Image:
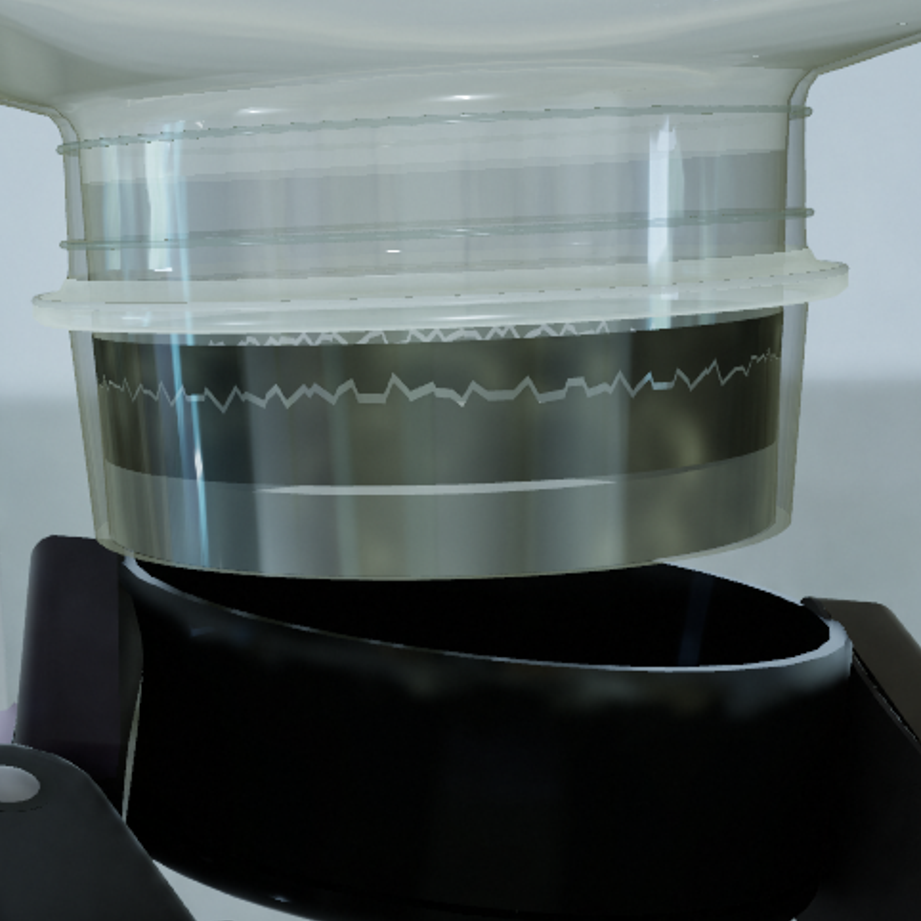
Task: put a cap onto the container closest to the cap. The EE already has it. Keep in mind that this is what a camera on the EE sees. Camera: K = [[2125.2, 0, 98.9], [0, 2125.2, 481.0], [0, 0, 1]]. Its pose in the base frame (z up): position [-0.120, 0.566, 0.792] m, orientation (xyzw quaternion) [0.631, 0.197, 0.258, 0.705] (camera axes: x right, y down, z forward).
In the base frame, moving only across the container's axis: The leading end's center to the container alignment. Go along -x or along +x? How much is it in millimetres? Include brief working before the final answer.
Move right ≈ -2.7 mm, along [0.68, 0.73, 0.00]
Move farther from the camera ≈ -8.8 mm, along [0.73, -0.68, 0.00]
x: -2.7 × 0.68 + -8.8 × 0.73 = -8.3 mm
=> 8.3 mm -x
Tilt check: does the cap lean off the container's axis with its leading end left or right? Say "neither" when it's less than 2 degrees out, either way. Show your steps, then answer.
Leading end at (472, 583)
10 mm back along its center line: (458, 712)
If it were straight, that would be at (476, 713)
The difference has a component of 17.5 px left
At about 13.33 px/mm, that's 17.5 / 13.33 = 1.3 mm
Its tail end leans asin(1.3 / 10) = 7° that way, so its leading end points right
=> Right
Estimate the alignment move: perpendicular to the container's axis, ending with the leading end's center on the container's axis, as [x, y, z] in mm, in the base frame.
[-8.2, 4.0, 0.0]
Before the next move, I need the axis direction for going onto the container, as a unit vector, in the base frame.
[0.00, 0.00, -1.00]
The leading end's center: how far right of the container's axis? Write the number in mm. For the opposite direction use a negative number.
2.7
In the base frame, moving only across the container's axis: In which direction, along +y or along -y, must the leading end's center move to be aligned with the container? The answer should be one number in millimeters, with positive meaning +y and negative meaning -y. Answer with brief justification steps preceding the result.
Move right ≈ -2.7 mm, along [0.68, 0.73, 0.00]
Move farther from the camera ≈ -8.8 mm, along [0.73, -0.68, 0.00]
y: -2.7 × 0.73 + -8.8 × -0.68 = 4.0 mm
=> 4.0
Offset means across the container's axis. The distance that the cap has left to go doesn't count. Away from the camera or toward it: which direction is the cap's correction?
Toward the camera.
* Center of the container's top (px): (434, 520)
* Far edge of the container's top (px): (435, 475)
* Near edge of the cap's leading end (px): (478, 660)
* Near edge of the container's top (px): (432, 581)
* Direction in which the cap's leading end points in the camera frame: [0.08, -0.99, -0.14]
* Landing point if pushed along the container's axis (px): (470, 502)
